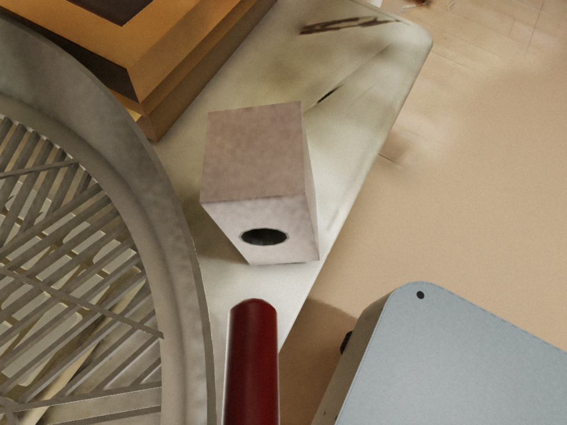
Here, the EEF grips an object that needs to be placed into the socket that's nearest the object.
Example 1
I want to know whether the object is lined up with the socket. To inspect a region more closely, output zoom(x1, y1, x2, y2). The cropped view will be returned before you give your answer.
zoom(130, 105, 450, 425)
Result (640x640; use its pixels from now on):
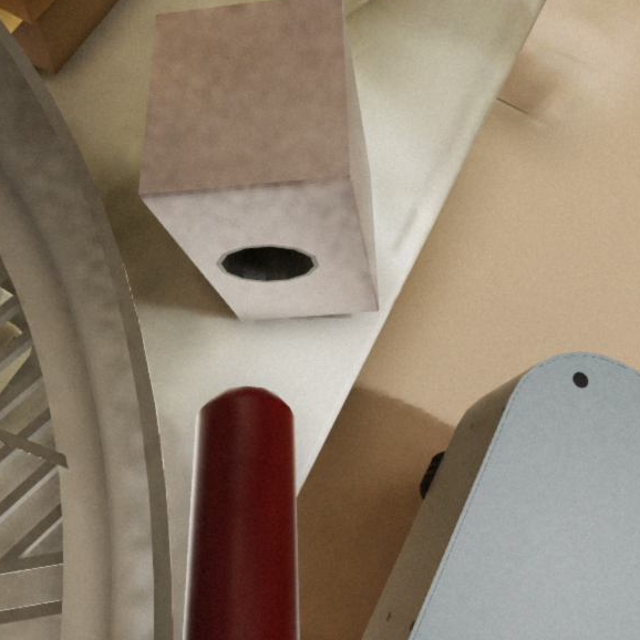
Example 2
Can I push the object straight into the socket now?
Not yet. Tilt the object's rear end 10° away from the viewer, pivoting on its leading end. Shift the object 0.0045 m to the right and 0.0016 m toward the viewer. Then guide it straight in.
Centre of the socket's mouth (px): x=267, y=264
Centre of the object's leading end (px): x=245, y=398
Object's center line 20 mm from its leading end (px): x=244, y=494
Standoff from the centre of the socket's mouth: 0.0305 m
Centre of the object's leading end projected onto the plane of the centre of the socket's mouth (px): x=248, y=267
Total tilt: 10°
